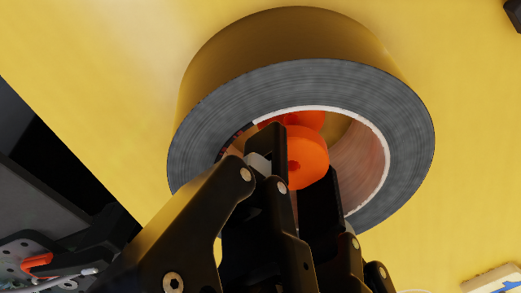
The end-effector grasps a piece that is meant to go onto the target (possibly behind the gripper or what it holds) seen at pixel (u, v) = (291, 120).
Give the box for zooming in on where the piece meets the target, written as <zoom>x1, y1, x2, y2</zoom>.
<zoom>200, 70, 360, 230</zoom>
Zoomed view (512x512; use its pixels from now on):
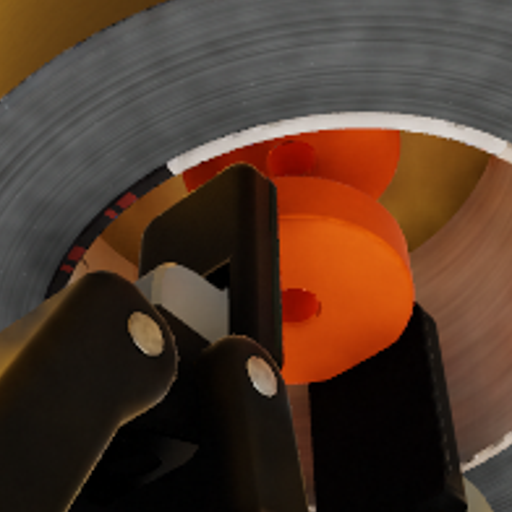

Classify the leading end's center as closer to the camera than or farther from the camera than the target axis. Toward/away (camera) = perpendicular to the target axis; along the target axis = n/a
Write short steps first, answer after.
Leading end at x=290, y=262, target at x=291, y=161
Gap along the axis ≈ 16.4 mm
Pushed straight on, it lands at x=277, y=196
Its miss has a component of 31.4 px farther from the camera
Scale that way ≈ 4.69 px/mm
Offset = 31.4 / 4.69 = 6.7 mm
Answer: farther

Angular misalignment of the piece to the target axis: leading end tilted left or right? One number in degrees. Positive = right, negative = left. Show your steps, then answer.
Leading end at x=290, y=262
10 mm back along its center line: x=293, y=308
If it were straight, that would be at x=299, y=307
The difference has a component of 5.9 px left
At about 6.71 px/mm, that's 5.9 / 6.71 = 0.9 mm
Its rear end leans asin(0.9 / 10) = 5° that way, so its leading end points right
Answer: 5

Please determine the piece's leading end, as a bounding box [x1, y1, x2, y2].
[175, 173, 407, 340]

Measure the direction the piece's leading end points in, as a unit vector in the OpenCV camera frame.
[0.02, -0.67, 0.74]

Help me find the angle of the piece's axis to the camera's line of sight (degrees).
43
